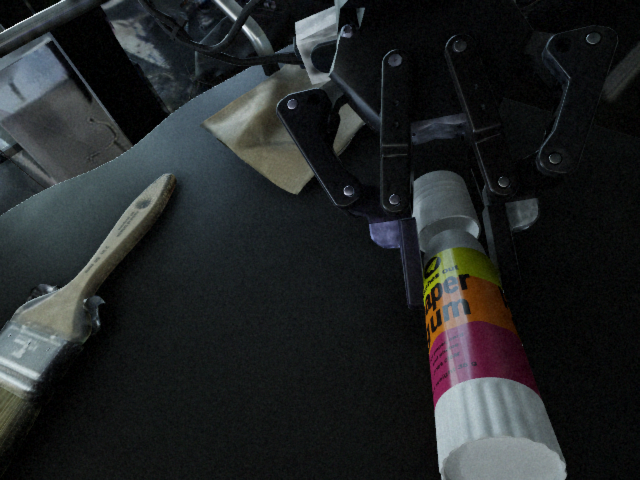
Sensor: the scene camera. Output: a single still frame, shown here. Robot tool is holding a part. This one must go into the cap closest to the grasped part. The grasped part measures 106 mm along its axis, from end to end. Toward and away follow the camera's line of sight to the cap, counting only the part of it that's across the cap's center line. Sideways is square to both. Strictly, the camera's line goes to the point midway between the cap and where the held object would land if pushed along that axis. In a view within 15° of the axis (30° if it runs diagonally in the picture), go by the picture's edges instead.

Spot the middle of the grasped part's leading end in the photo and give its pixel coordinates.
[452, 252]
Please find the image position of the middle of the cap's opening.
[448, 236]
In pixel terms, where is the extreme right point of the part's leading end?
[480, 245]
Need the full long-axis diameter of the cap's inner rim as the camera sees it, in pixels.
62
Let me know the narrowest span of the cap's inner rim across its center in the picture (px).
36
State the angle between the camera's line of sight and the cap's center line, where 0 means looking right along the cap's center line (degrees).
53.2
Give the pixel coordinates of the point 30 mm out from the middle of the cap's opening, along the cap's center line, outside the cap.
[464, 290]
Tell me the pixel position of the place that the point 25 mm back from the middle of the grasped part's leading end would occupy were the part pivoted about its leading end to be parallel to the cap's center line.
[466, 298]
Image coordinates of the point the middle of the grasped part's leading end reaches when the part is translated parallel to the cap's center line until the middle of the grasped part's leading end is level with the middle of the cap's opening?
[447, 236]
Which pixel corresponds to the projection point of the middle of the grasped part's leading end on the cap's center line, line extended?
[453, 252]
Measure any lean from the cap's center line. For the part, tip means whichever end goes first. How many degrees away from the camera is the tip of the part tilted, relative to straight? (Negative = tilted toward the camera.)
22.9°
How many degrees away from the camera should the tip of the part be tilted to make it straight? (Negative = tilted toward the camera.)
-22.9°
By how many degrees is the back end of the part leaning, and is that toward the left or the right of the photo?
2.0°, toward the left.
